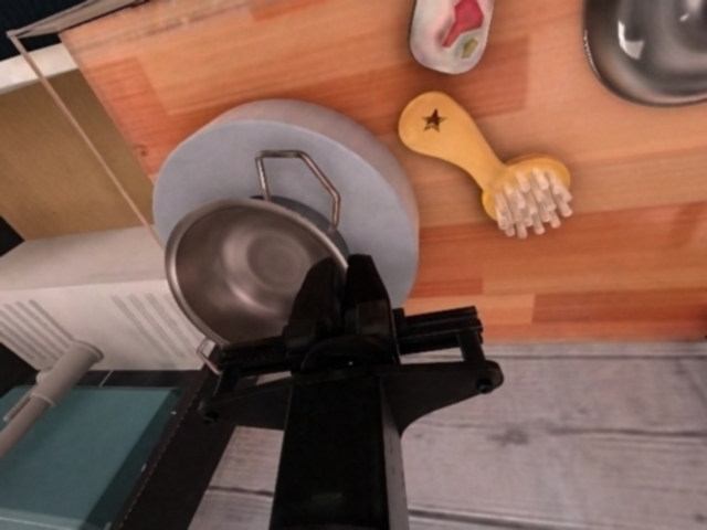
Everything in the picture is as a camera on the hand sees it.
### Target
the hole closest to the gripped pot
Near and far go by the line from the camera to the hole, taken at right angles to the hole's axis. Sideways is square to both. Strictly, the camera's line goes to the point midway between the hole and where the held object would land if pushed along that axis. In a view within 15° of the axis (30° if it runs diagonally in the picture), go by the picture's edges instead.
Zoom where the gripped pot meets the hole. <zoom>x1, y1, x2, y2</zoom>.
<zoom>160, 150, 390, 380</zoom>
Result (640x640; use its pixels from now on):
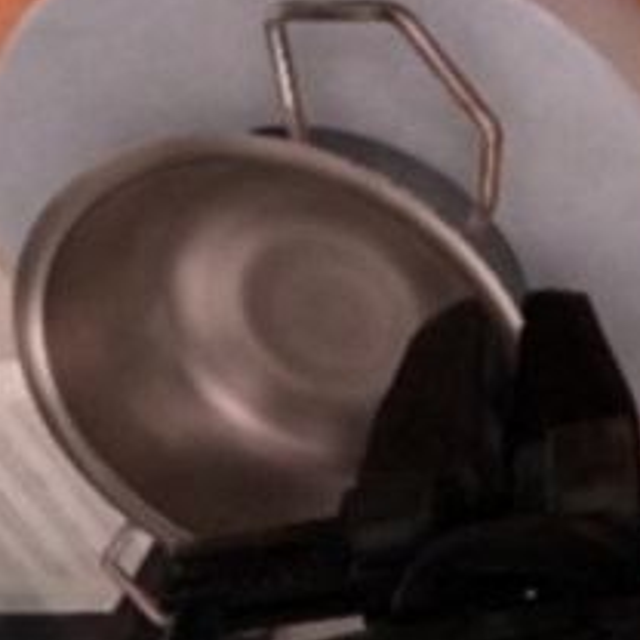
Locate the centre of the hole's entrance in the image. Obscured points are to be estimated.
(342, 298)
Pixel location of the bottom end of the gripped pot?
(334, 314)
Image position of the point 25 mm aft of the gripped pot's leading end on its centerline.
(284, 385)
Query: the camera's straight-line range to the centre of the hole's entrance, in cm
20.1 cm
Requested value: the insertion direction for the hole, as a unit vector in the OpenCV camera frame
[0.16, -0.63, 0.76]
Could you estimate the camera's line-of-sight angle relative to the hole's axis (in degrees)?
43°
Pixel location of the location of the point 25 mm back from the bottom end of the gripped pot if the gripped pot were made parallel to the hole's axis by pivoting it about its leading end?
(289, 403)
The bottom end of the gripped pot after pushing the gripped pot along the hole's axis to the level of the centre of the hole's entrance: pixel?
(343, 295)
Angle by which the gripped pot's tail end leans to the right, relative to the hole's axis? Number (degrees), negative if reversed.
-5
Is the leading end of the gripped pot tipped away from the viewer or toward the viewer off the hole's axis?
Away
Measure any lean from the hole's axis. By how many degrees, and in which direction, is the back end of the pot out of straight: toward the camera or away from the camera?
8°, toward the camera
